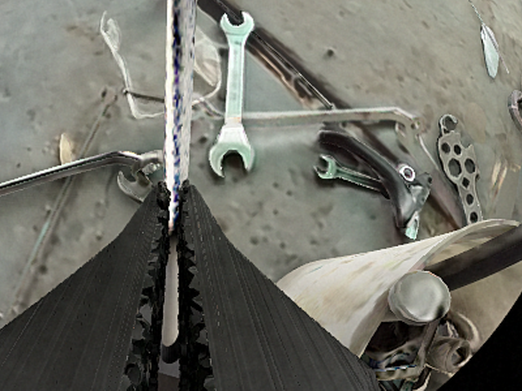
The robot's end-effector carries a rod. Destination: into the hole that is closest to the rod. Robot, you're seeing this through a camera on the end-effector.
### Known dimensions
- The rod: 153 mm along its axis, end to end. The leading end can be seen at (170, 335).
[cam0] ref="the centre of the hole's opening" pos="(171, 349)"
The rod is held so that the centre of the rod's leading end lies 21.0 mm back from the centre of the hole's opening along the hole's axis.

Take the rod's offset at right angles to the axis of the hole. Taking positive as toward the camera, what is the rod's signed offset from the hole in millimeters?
+3 mm
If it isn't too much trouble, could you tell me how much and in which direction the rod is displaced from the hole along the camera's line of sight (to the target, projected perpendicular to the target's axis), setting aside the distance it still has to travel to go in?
3 mm toward the camera
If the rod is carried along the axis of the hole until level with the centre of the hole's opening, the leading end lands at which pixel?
(170, 355)
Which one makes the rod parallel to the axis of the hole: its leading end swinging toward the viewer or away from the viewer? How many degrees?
0°
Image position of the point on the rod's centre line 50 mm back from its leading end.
(172, 265)
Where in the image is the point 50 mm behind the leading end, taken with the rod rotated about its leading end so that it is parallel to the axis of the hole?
(170, 265)
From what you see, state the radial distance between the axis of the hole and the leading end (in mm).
3 mm
